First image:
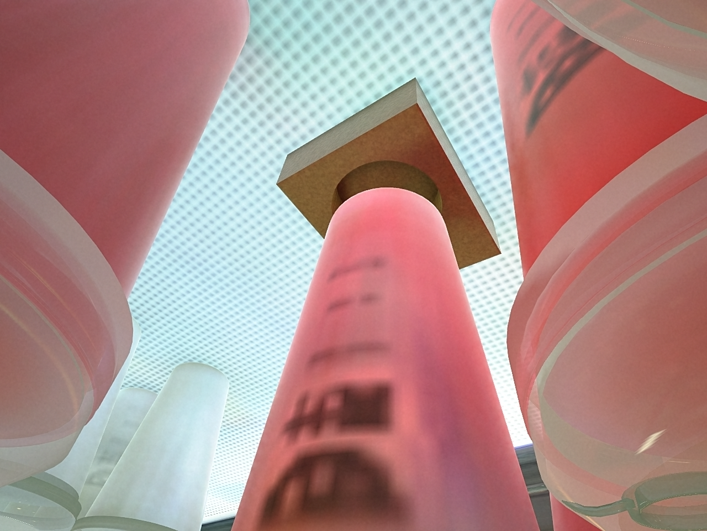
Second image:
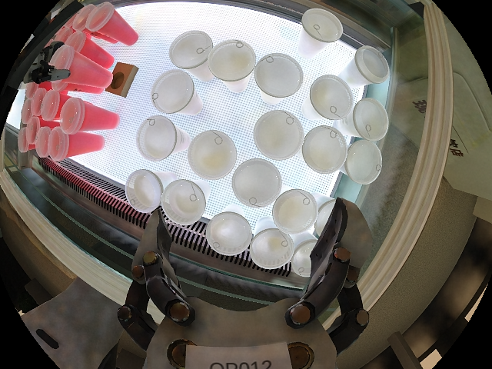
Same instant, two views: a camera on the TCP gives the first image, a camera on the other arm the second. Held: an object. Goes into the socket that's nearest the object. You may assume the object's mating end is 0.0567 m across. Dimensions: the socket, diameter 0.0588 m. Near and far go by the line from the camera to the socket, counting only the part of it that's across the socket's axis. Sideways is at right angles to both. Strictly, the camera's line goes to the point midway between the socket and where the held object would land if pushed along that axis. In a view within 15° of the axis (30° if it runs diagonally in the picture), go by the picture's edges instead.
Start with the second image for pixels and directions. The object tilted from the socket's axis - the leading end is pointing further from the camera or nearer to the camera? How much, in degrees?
1 deg nearer
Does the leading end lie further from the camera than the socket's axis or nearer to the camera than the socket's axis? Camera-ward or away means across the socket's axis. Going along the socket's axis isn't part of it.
further
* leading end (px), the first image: (386, 235)
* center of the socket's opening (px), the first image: (386, 209)
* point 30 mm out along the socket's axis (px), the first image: (384, 246)
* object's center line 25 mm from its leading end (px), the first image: (386, 272)
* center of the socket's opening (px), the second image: (117, 80)
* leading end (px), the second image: (107, 80)
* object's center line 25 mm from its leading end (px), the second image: (101, 78)
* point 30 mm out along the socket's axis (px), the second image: (111, 78)
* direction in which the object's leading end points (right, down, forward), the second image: [0.04, -0.20, 0.98]
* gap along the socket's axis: 36.3 mm
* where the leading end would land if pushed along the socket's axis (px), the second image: (114, 83)
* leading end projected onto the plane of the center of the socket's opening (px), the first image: (388, 190)
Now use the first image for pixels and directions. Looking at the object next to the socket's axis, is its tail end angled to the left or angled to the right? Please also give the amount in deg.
1 deg right
